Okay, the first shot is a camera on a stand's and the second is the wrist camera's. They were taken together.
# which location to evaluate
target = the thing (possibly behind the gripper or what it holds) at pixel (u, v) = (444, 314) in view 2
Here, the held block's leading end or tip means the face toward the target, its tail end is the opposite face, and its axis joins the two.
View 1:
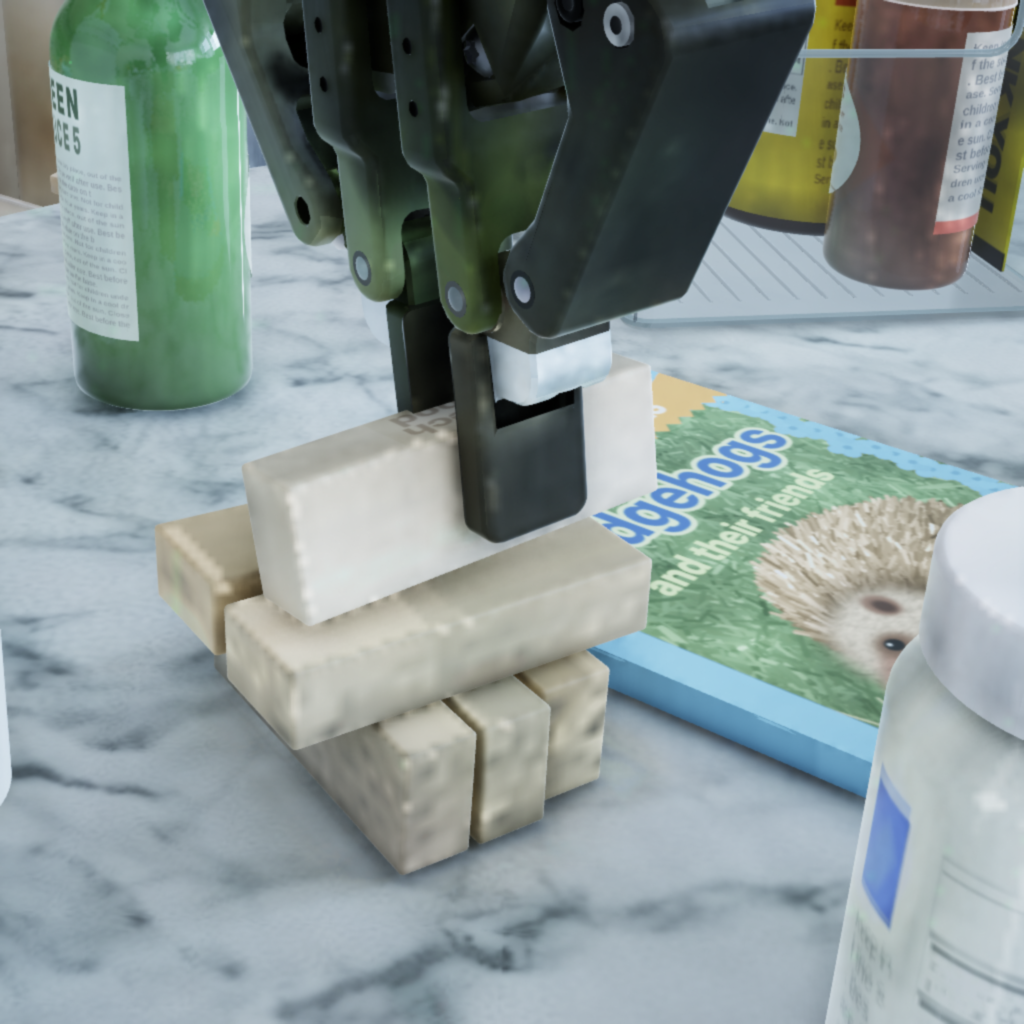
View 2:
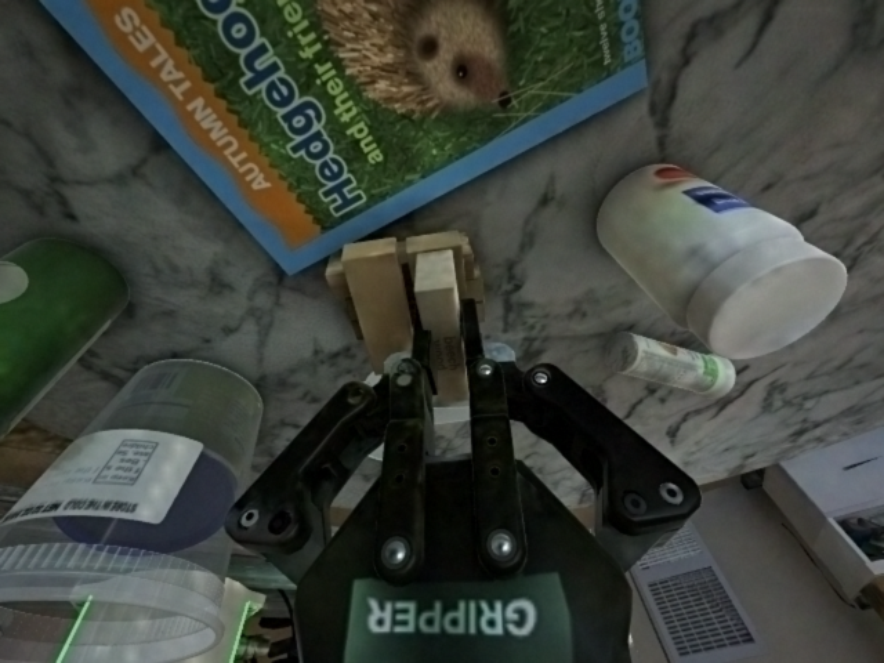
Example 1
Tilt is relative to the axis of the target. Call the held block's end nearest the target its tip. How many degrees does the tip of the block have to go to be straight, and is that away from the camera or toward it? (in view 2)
4°, away from the camera
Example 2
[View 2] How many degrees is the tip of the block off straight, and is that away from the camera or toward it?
4°, toward the camera
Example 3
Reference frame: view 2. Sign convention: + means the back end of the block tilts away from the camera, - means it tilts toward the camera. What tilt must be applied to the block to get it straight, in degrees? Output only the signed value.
-4
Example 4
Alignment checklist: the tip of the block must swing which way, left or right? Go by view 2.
left
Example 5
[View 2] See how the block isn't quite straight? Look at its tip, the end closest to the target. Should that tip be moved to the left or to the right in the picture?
Left
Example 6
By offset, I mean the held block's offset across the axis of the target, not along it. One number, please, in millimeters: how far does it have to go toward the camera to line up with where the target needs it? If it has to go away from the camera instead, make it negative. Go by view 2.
-4.4 mm
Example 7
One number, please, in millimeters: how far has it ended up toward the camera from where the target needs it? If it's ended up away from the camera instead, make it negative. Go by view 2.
+4.4 mm
